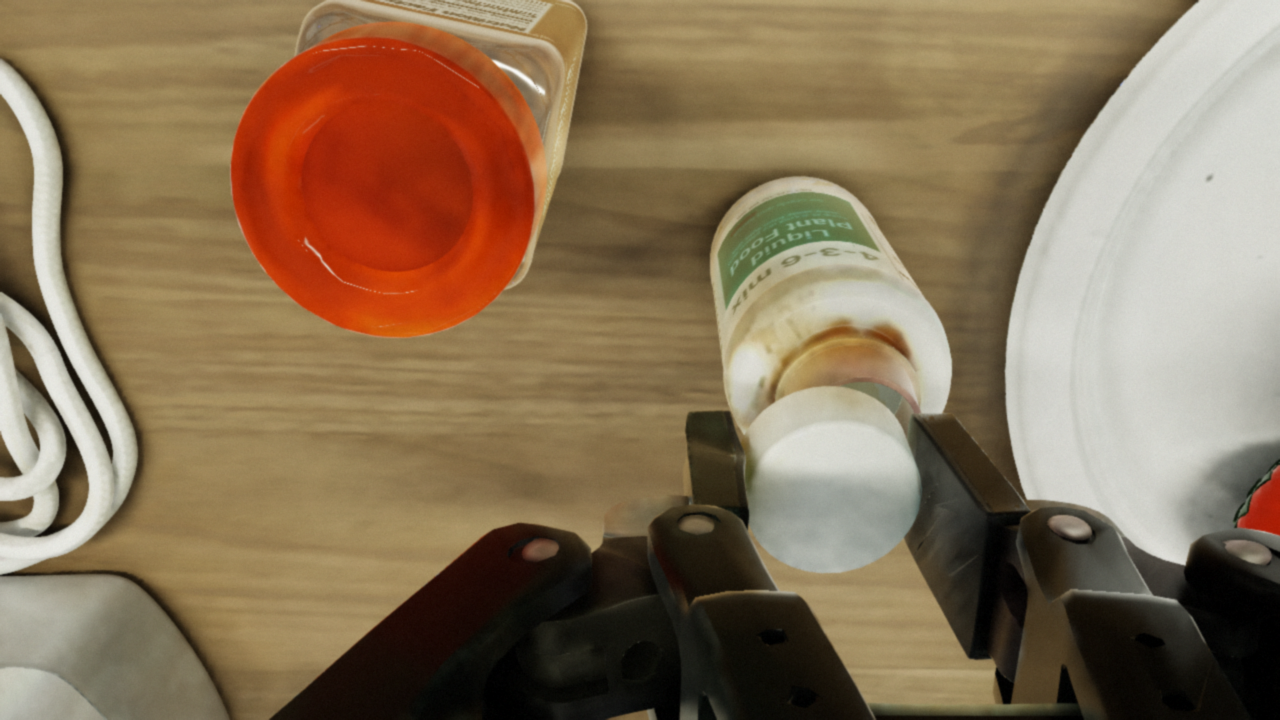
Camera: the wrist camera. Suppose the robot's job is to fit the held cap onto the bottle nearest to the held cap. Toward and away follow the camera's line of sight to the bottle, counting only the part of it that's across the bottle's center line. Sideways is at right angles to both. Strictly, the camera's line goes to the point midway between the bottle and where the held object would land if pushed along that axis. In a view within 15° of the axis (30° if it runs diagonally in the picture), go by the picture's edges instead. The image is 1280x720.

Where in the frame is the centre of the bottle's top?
(858, 435)
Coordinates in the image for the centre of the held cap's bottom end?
(821, 461)
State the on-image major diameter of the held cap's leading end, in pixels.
173 px
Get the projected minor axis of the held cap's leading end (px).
147 px
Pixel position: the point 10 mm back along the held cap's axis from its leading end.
(832, 496)
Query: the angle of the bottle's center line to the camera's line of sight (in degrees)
30°
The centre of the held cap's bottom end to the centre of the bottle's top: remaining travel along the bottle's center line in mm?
13.2 mm
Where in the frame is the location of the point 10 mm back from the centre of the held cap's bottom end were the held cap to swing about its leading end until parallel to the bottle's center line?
(831, 495)
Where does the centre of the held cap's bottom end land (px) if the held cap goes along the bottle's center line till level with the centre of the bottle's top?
(810, 423)
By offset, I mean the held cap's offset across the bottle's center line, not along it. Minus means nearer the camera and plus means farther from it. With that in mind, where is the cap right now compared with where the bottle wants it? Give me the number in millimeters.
-5.0 mm
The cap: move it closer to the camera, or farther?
Farther
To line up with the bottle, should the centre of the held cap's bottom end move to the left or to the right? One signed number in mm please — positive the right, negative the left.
7.1
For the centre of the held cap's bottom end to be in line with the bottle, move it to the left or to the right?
Right
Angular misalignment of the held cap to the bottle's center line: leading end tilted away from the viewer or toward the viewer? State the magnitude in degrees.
Toward, 1°
